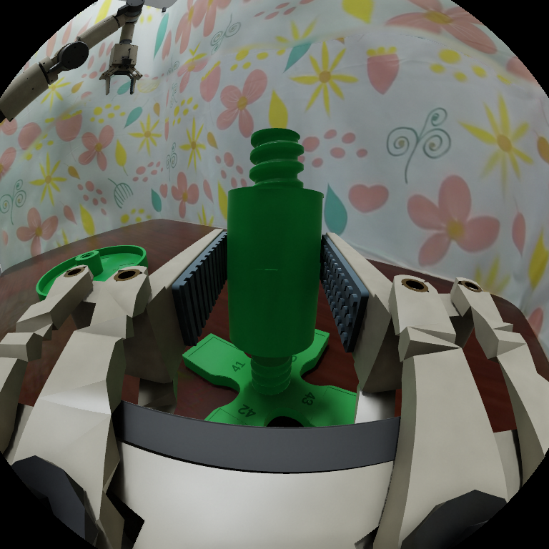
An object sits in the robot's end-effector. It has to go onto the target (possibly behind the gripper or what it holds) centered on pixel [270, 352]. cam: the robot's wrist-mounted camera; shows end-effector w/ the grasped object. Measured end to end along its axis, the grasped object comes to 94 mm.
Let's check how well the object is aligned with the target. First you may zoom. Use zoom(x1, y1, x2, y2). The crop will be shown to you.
zoom(110, 180, 400, 470)
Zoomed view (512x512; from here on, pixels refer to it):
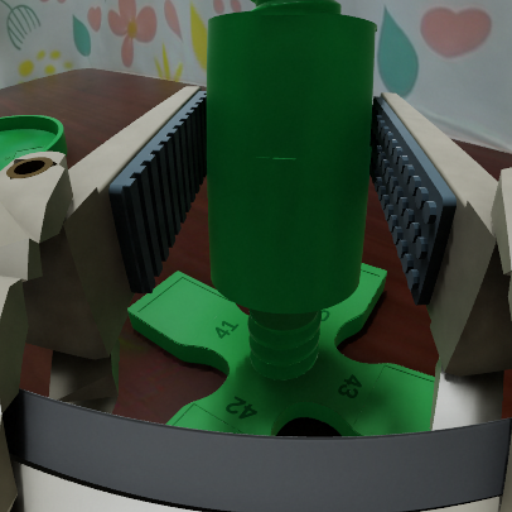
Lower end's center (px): x=285, y=272
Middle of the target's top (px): x=283, y=305
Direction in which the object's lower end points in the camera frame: [-0.03, 0.97, 0.22]
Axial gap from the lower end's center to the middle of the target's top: 16 mm
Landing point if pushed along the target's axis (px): x=284, y=310
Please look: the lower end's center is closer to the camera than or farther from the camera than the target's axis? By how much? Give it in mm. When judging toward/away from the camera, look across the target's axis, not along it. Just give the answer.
3 mm closer
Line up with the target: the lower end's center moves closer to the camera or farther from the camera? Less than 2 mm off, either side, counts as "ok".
Farther
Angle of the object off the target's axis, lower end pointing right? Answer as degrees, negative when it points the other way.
-0.8
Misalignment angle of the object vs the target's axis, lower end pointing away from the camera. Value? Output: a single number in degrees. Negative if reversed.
-11.5
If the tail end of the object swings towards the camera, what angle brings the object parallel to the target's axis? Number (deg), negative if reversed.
11.5
